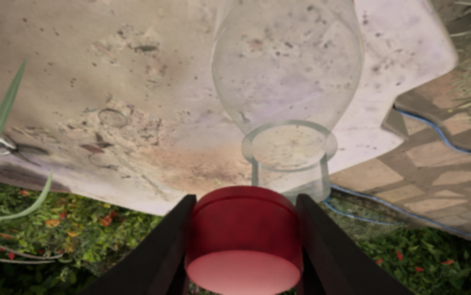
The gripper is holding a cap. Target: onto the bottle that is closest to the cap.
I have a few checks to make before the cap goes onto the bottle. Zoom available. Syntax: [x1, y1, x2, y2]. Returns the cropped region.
[140, 45, 390, 295]
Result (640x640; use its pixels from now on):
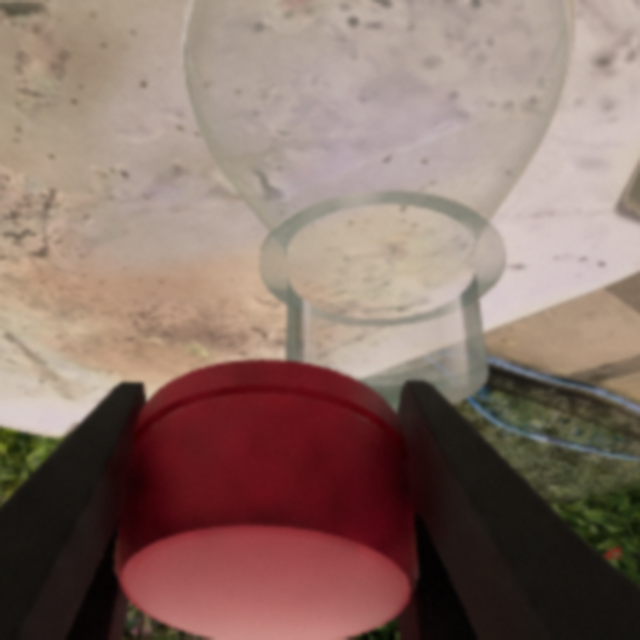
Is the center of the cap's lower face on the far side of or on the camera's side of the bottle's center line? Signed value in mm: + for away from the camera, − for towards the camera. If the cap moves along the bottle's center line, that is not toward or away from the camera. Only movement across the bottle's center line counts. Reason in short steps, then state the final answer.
Leading end at (268, 442), bottle at (384, 378)
Gap along the axis ≈ 9.0 mm
Pushed straight on, it lands at (271, 372)
Its miss has a component of 4.5 px towards the camera
Scale that way ≈ 3.21 px/mm
Offset = 4.5 / 3.21 = 1.4 mm
Answer: -1.4
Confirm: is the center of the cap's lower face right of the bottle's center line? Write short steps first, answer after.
Leading end at (268, 442), bottle at (384, 378)
Gap along the axis ≈ 9.0 mm
Pushed straight on, it lands at (271, 372)
Its miss has a component of 113.1 px left
Scale that way ≈ 8.0 px/mm
Offset = 113.1 / 8.0 = 14.1 mm
Answer: No
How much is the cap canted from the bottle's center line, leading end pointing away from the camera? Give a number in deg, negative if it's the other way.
14
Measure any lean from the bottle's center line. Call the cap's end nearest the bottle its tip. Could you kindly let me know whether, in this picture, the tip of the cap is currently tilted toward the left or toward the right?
The tip is tilted toward the left.
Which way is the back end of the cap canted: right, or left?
It's canted right.
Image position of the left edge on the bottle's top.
(284, 377)
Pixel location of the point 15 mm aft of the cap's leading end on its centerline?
(265, 567)
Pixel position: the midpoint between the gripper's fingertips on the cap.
(269, 417)
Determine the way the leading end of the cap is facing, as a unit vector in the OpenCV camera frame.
[0.05, -0.70, 0.72]
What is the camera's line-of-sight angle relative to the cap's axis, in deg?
58°
